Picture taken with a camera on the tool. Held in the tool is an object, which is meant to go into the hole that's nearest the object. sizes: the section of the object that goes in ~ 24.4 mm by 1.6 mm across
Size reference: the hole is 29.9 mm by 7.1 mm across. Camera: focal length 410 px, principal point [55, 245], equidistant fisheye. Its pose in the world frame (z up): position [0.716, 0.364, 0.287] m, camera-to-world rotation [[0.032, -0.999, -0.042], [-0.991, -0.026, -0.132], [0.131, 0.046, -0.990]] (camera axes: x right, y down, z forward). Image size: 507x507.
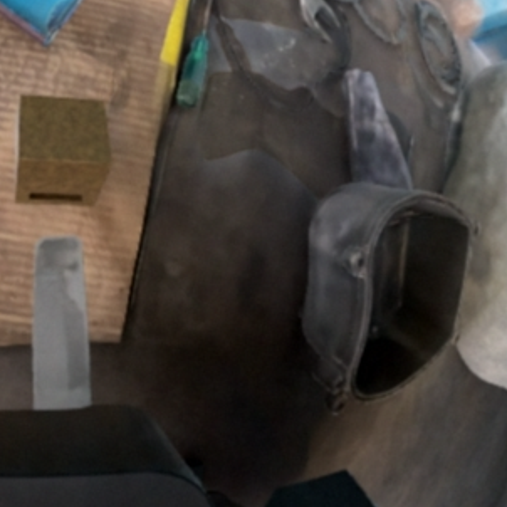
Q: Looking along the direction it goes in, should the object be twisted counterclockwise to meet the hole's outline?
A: No.
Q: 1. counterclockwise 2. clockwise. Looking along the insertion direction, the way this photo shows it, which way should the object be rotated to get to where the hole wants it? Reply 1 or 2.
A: 2
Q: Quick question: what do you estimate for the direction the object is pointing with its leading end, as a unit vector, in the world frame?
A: [0.93, 0.00, -0.38]
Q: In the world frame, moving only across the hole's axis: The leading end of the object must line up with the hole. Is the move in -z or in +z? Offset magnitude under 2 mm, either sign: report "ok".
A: -z
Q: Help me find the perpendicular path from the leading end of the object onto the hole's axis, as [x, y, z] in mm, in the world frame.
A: [-4.2, -1.2, -8.5]
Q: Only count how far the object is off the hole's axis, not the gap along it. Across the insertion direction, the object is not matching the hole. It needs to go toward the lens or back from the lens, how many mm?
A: Back from the lens, 9.5 mm.
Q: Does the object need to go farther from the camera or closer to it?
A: Farther from the camera, by 9.5 mm.
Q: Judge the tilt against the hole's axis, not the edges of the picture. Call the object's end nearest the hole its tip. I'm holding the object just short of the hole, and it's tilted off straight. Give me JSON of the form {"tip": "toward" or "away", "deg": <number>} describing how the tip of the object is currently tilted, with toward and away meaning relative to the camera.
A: {"tip": "toward", "deg": 4.5}
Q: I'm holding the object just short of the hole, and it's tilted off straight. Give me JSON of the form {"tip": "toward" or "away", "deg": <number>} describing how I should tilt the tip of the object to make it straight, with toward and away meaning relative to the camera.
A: {"tip": "away", "deg": 4.5}
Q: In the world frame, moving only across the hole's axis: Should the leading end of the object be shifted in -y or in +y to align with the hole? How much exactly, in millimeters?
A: -y, 1.2 mm
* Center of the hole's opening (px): [56, 197]
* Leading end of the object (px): [58, 236]
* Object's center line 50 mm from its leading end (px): [61, 339]
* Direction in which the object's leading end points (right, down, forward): [-0.02, -0.94, 0.33]
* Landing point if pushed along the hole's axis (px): [56, 187]
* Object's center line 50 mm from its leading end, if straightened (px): [62, 337]
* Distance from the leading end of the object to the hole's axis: 9.5 mm
